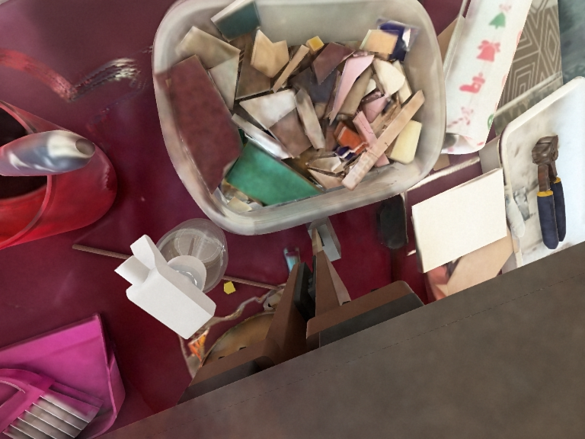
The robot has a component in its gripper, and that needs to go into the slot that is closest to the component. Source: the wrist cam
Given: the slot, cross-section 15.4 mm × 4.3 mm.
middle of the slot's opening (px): (319, 239)
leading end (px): (316, 233)
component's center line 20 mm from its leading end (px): (316, 240)
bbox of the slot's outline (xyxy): [314, 231, 324, 247]
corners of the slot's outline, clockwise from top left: (314, 233), (318, 231), (324, 245), (320, 247)
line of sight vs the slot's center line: 18°

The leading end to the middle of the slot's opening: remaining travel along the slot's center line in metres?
Can't tell exactly from this far: probably 0.0000 to 0.0190 m. A closer look would settle it.
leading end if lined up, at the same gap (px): (319, 240)
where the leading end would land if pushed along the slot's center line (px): (316, 233)
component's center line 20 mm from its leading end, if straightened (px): (314, 239)

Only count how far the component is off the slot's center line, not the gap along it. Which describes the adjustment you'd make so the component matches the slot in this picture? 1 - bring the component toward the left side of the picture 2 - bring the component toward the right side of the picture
2

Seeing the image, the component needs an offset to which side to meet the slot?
The right

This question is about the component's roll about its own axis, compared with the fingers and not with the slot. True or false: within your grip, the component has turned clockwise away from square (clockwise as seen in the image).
True

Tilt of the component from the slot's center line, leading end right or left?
left

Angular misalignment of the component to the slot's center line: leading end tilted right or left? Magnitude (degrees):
7° left

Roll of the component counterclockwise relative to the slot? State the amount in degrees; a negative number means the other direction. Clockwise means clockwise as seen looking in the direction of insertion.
-1

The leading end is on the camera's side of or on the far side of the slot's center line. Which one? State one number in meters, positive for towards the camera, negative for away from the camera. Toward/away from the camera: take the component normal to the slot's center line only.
0.0050

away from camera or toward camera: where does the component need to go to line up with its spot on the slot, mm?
away from camera, 5.0 mm
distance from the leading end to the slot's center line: 0.0068 m
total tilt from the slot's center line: 7°
